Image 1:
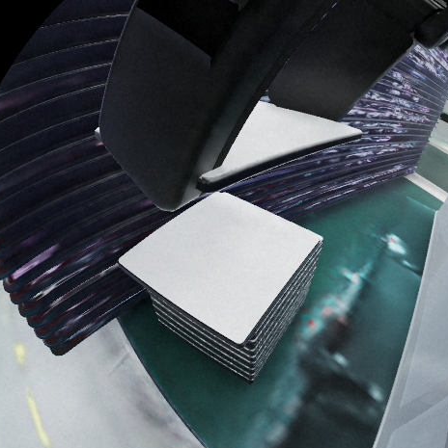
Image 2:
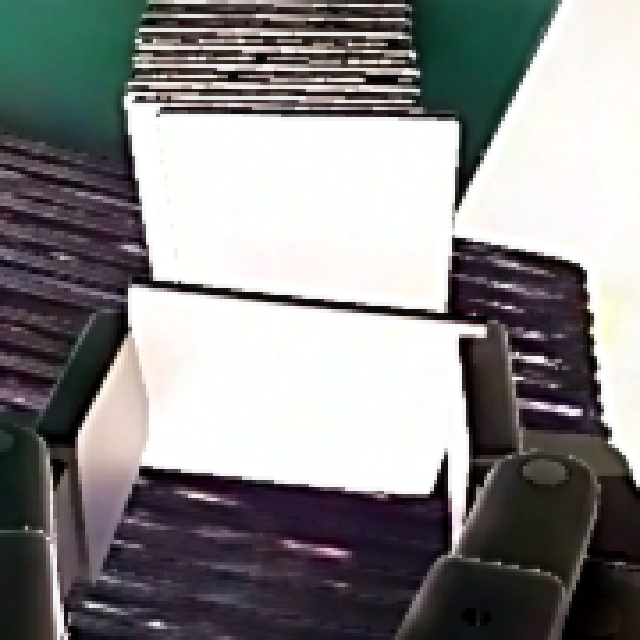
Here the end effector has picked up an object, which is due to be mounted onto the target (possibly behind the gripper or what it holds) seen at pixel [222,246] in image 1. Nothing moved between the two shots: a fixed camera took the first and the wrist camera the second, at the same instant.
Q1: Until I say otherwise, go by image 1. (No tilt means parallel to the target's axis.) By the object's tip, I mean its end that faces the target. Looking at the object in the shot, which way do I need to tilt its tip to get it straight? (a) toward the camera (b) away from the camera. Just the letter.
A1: b

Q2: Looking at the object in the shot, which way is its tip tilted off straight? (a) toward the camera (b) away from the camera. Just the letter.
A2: a

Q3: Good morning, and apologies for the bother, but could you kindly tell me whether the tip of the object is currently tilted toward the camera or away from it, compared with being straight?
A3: Toward

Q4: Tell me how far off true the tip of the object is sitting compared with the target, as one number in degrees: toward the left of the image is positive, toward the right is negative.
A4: -3°

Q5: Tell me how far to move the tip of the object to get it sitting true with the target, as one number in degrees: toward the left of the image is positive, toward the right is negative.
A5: 3°

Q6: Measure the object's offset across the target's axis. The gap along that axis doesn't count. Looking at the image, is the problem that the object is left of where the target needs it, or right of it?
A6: It's left of it.

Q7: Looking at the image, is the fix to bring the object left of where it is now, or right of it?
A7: The fix is to bring it right.
